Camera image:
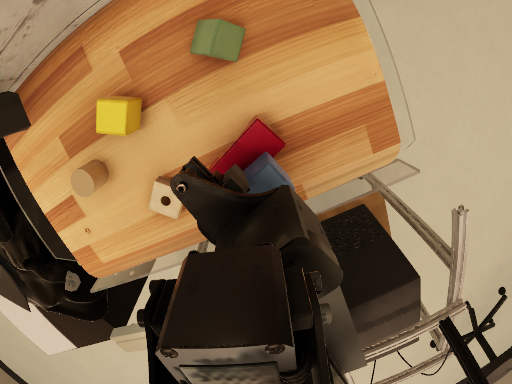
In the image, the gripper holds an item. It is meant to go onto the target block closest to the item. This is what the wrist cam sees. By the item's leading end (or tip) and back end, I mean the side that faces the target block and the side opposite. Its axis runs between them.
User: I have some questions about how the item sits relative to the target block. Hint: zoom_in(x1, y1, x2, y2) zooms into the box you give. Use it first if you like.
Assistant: zoom_in(150, 60, 350, 260)
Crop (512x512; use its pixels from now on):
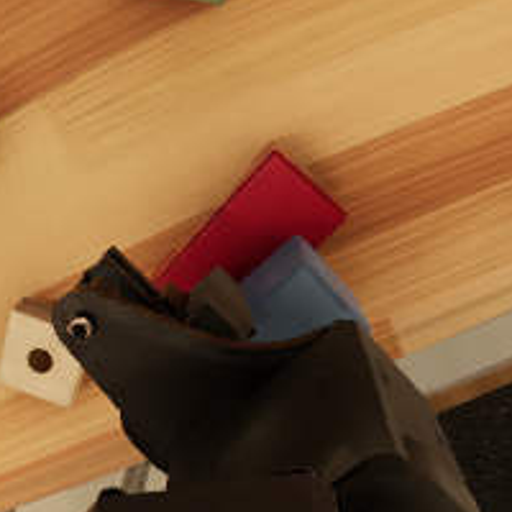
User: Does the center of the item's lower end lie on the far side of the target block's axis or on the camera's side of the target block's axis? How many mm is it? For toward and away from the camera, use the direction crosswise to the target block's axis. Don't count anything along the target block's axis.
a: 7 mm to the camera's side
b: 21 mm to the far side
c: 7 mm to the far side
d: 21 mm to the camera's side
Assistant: b
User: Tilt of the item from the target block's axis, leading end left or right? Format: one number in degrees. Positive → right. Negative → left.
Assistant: -1.6
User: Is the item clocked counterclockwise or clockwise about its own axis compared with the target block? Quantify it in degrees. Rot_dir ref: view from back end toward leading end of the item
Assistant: 5.8° clockwise
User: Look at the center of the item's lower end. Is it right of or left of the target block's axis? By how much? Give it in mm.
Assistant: 4 mm right
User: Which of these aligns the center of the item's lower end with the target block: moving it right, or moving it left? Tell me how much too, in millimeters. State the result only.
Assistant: 4 mm left
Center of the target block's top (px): [242, 258]
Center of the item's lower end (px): [252, 329]
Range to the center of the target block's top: 19.6 cm
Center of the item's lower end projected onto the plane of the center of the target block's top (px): [252, 326]
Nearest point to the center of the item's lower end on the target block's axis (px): [241, 260]
